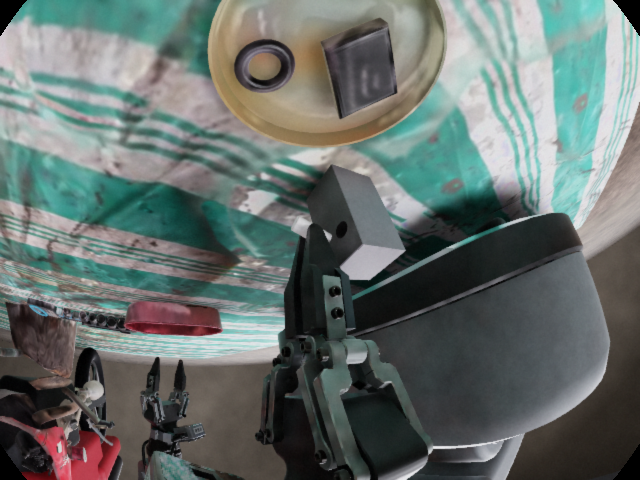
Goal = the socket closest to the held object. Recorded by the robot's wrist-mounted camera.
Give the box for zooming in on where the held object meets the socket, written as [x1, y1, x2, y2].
[260, 210, 360, 310]
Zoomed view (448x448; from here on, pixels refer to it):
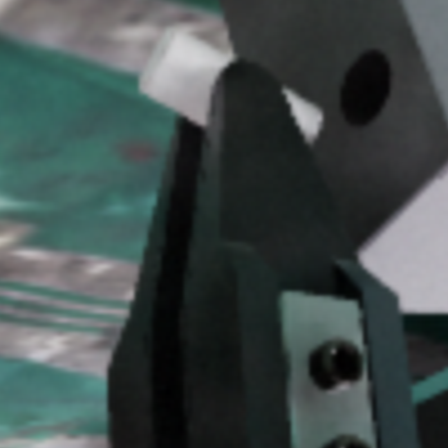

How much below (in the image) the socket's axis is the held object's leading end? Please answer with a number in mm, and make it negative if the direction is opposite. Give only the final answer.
+8.1

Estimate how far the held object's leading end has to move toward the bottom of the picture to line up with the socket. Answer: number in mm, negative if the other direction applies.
-8.1

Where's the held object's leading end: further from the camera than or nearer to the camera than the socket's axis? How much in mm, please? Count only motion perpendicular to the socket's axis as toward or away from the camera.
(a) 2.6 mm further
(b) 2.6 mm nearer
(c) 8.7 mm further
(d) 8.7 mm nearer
b

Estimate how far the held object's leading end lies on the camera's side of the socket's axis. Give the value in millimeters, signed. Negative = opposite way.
+2.6

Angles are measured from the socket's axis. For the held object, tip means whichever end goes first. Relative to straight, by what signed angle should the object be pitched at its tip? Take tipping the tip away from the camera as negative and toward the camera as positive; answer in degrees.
-17°

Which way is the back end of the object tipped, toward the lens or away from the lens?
Away from the lens

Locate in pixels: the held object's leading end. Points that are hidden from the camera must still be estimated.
(303, 140)

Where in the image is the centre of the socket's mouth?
(365, 88)

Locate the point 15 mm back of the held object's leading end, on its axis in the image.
(201, 87)

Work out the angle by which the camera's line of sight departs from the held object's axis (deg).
74

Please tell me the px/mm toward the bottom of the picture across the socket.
7.4

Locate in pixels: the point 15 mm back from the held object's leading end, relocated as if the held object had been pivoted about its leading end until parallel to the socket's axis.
(201, 126)

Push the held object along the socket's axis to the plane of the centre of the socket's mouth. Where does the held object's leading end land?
(367, 149)
